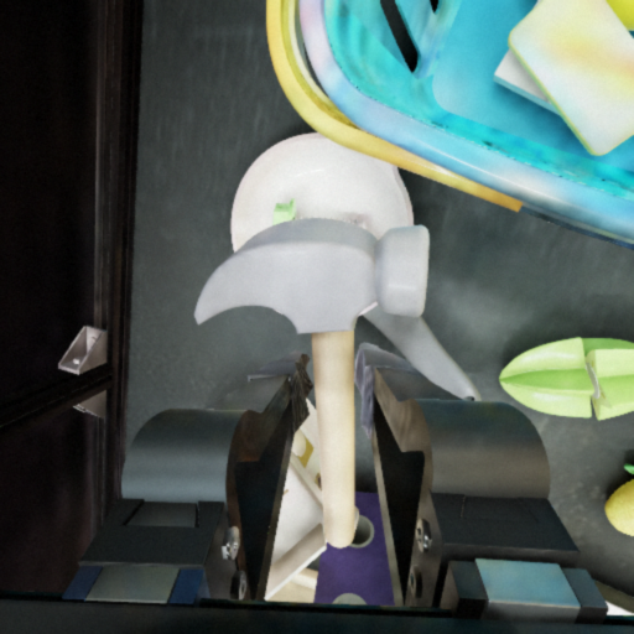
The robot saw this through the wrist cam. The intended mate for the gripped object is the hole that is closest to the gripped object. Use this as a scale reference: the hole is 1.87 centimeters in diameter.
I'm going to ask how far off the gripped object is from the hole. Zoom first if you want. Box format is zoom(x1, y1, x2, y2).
zoom(240, 424, 450, 634)
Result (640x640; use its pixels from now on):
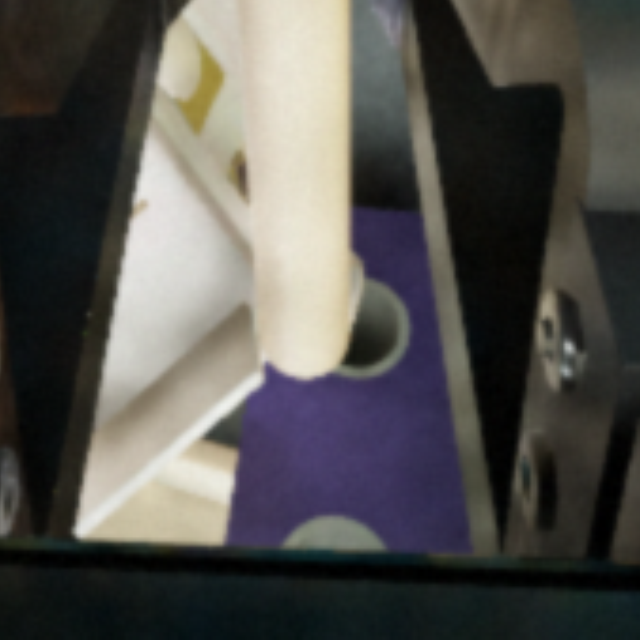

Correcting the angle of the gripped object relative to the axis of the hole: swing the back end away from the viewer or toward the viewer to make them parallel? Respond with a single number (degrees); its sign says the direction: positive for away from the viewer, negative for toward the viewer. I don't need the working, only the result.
0

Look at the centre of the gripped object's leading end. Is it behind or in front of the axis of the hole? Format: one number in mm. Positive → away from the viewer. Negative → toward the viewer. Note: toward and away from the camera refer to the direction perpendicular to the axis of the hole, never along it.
+8.0

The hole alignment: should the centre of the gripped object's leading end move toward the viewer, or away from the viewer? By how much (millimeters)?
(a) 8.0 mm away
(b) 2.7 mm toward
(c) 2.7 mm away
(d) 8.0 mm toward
d

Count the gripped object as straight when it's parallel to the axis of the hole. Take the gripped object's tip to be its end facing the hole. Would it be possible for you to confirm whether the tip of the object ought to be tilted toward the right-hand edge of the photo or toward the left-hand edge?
It ought to be tilted toward the right-hand edge.

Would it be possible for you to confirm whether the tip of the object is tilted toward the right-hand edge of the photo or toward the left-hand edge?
It is tilted toward the left-hand edge.

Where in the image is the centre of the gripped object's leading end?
[304, 336]

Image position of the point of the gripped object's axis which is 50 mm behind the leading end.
[293, 130]

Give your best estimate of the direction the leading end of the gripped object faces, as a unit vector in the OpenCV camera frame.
[0.06, 0.86, 0.50]

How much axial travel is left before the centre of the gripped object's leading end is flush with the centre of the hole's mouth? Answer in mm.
66.2 mm

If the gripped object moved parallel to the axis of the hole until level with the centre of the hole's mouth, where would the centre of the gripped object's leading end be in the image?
[328, 535]
